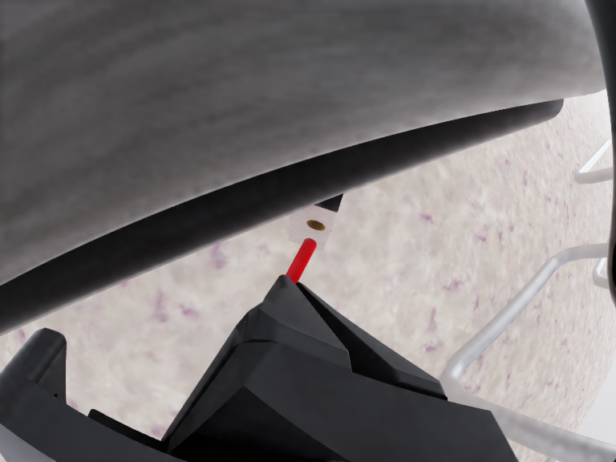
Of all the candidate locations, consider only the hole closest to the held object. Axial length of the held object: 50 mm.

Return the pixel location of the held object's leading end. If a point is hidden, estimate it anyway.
[312, 239]

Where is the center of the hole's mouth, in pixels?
[315, 225]

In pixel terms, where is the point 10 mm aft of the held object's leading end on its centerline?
[302, 259]

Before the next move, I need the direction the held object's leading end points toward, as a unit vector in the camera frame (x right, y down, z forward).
[0.46, -0.84, 0.31]

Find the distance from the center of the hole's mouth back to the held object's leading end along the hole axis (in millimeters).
11.1

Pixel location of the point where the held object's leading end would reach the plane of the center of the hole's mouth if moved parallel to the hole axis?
[319, 219]

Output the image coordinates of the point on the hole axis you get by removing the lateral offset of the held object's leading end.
[308, 245]

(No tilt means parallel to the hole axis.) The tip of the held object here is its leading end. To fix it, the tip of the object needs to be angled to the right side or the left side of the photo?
It needs to be angled to the left side.

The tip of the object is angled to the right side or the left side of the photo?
It is angled to the right side.

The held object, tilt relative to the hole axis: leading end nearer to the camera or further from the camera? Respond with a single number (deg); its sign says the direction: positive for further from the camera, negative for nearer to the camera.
-8

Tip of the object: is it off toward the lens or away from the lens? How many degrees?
Toward the lens, 8°

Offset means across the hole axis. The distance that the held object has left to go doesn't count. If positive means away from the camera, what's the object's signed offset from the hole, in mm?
-7.0 mm

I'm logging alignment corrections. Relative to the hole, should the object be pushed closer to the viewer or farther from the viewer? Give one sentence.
It should be pushed farther from the viewer.

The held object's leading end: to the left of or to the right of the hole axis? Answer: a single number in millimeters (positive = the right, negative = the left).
0.7
